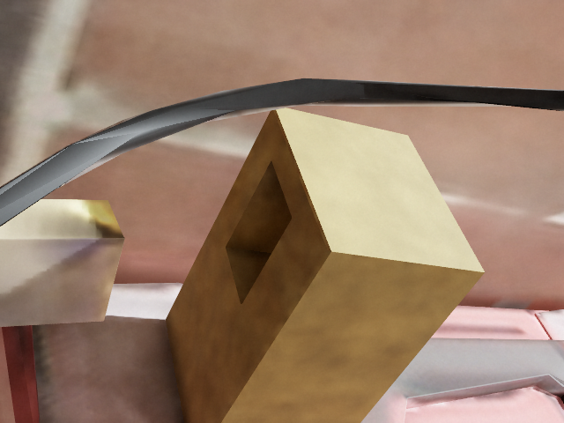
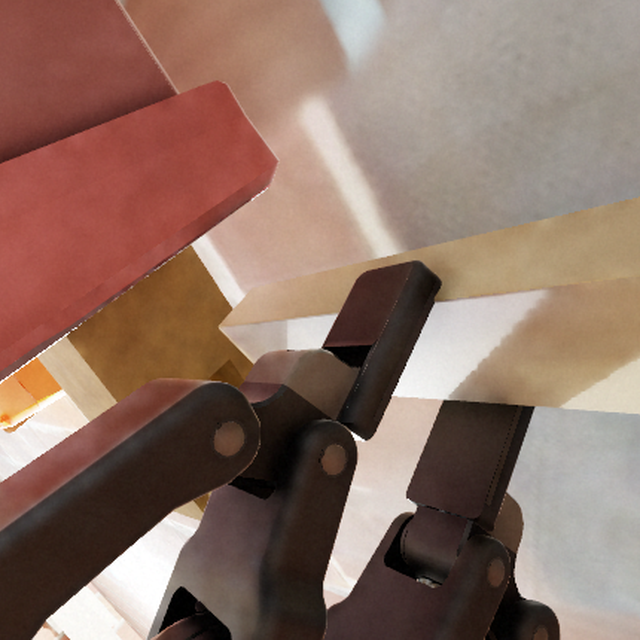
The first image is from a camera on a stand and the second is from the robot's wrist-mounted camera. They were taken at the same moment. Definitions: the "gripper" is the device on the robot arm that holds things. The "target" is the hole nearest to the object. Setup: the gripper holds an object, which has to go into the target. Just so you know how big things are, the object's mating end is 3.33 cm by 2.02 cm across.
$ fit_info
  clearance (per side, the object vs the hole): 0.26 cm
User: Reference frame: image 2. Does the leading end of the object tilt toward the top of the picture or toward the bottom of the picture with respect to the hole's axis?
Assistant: up
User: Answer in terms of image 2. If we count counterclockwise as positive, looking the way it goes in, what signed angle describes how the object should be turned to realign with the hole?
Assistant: -9°
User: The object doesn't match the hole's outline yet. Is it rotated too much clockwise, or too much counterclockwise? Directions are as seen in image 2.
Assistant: It's rotated too much counterclockwise.
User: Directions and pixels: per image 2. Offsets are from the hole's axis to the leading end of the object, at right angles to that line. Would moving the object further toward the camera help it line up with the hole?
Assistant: No
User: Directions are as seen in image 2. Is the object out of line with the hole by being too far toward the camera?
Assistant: Yes
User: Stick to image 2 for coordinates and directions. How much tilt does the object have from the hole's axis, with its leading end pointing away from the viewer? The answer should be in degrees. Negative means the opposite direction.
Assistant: 7
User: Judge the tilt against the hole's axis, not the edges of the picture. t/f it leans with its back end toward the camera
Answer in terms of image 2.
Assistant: true
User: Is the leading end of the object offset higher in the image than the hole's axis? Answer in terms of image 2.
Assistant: yes
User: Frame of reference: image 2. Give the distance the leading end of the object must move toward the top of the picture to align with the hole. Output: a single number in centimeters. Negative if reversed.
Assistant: -2.94
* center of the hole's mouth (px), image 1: (256, 233)
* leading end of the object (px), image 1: (106, 261)
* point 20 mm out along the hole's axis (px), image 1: (195, 225)
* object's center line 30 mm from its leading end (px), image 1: (8, 263)
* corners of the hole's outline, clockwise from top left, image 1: (271, 160), (292, 218), (241, 305), (225, 247)
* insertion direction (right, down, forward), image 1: [0.88, 0.14, 0.45]
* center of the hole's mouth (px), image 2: (233, 412)
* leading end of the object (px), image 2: (264, 338)
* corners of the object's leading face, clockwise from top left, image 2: (251, 288), (306, 347), (276, 387), (216, 327)
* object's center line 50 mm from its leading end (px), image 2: (342, 332)
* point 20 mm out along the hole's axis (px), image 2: (260, 414)
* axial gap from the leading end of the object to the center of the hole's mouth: 3.74 cm
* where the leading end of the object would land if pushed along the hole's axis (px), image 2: (212, 343)
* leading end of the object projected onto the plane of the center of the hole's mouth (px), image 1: (215, 273)
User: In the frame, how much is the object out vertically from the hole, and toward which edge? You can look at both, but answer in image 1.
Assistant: 14.4 mm, toward the bottom edge
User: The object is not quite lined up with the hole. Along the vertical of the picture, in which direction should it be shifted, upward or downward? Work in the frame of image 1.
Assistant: Upward
